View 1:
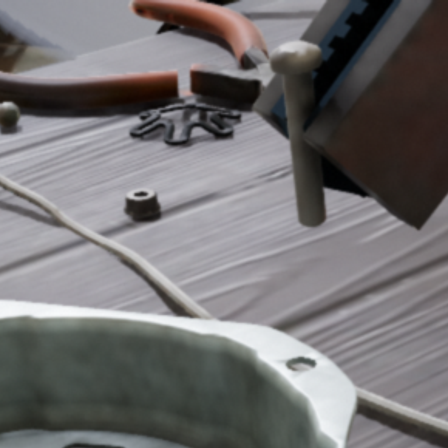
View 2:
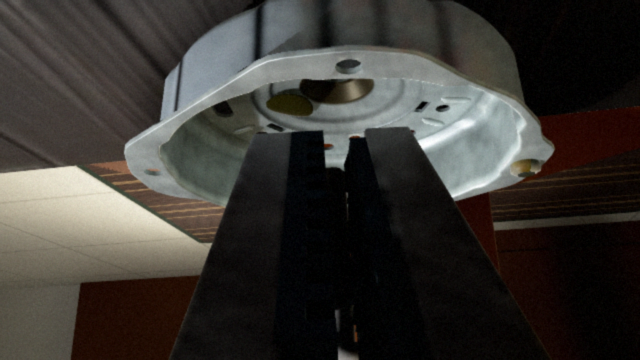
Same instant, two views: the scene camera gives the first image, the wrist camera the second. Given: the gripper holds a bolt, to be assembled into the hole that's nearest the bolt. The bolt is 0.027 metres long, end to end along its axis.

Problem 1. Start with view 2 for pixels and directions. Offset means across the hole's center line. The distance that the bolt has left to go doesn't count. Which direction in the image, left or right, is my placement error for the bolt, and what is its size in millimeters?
Left, 3.5 mm

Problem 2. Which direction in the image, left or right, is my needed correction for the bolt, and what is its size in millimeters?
Right, 3.5 mm

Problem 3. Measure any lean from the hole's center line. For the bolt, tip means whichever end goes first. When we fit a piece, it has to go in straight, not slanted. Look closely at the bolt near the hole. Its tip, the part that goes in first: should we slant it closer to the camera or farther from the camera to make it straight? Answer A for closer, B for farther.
B

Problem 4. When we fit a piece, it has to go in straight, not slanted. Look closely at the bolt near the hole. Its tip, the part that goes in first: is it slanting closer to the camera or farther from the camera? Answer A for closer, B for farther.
A

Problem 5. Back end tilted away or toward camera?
away

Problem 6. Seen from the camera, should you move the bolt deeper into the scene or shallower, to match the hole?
Deeper

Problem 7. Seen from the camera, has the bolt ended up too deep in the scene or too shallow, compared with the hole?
Too shallow

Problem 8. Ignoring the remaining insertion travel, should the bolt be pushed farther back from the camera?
Yes.
